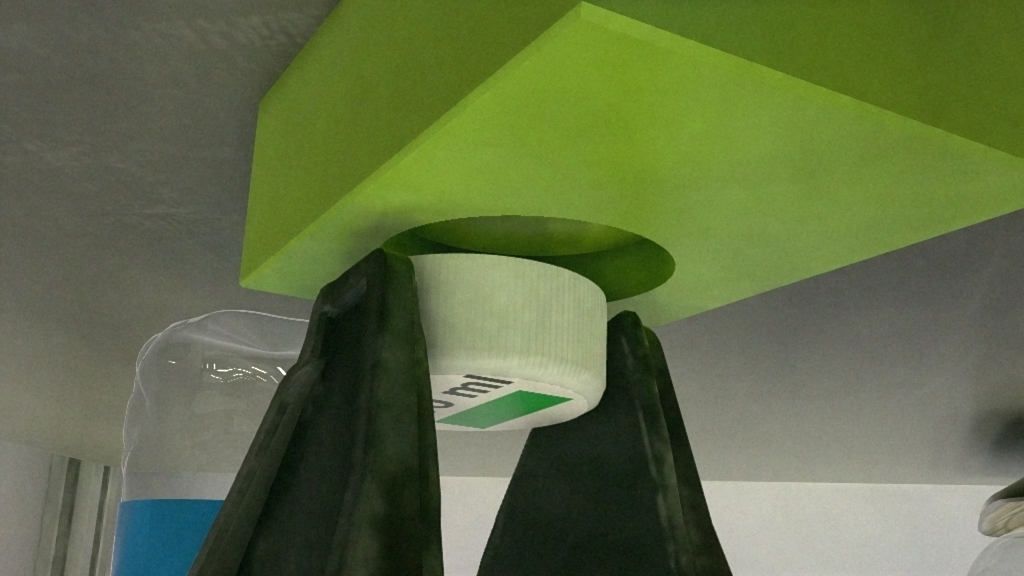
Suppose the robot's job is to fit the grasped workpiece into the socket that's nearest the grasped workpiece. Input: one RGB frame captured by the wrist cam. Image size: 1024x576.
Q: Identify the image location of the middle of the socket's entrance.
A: (525, 267)
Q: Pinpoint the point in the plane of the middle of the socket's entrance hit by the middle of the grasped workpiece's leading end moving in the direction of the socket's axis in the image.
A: (469, 265)
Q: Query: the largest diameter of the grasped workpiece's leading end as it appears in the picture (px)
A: 278 px
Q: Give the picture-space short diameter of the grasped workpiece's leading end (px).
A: 89 px
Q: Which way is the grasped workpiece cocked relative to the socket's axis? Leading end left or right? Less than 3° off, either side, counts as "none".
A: none
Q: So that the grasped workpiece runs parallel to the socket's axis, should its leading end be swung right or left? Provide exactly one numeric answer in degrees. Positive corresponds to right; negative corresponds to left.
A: 1
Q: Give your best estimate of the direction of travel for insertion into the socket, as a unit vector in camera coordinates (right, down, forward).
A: [0.04, -0.96, 0.28]
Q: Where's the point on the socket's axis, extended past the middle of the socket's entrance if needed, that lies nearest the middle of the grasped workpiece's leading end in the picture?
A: (523, 306)
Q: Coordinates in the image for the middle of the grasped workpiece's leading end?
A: (467, 303)
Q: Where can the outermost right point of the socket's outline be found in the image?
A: (673, 273)
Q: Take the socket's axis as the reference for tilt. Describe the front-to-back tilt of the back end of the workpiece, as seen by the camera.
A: Leaning toward the camera
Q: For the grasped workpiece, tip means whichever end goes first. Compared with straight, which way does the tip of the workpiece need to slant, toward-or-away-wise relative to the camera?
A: Toward the camera
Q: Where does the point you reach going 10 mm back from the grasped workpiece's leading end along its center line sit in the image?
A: (465, 385)
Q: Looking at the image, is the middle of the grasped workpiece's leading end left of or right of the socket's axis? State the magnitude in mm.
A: left, 6.6 mm
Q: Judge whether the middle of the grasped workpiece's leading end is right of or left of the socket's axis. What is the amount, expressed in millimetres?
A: left, 6.6 mm
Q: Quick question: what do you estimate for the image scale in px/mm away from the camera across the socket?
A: 2.5
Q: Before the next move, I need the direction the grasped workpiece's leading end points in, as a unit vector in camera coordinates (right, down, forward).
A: [0.01, -0.94, 0.33]
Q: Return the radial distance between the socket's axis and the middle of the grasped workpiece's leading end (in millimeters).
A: 6.6 mm
